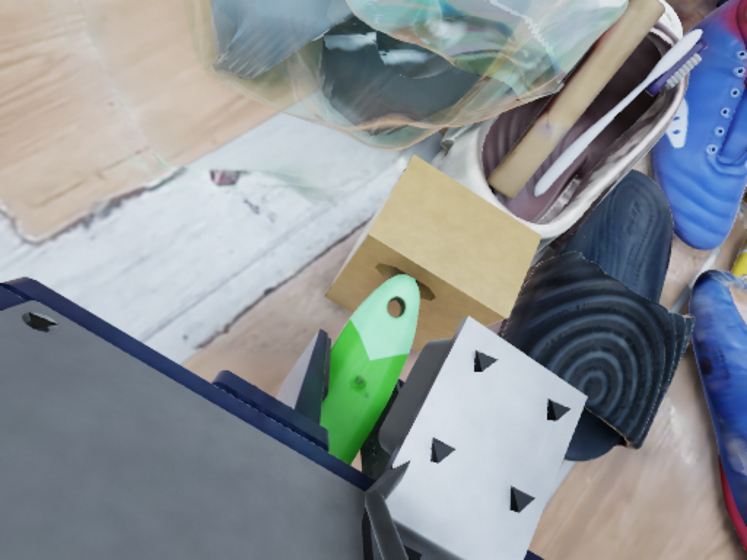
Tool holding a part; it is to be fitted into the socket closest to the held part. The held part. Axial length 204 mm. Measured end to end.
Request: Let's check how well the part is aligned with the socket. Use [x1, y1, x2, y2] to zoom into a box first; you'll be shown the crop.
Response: [280, 110, 600, 430]
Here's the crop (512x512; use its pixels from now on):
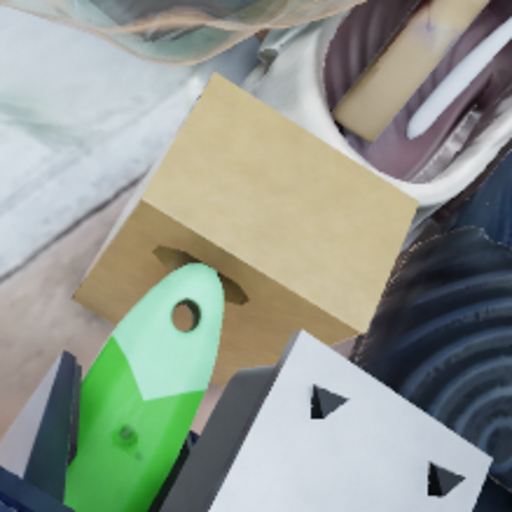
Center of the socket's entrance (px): [201, 276]
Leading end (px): [206, 268]
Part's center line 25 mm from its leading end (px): [163, 351]
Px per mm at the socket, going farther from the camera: 1.4
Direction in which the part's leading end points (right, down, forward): [0.45, -0.82, 0.37]
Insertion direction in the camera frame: [0.45, -0.81, 0.37]
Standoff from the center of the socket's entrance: 4.8 mm
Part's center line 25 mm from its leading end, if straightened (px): [163, 351]
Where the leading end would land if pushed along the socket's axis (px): [214, 253]

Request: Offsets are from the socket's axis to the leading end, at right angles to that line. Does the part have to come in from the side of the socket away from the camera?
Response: No

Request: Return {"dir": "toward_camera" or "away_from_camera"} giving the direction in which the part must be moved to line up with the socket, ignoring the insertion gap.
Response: {"dir": "away_from_camera"}

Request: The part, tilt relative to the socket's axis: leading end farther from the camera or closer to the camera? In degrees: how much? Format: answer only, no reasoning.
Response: 0°

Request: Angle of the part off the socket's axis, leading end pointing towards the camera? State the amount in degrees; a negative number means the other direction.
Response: 0
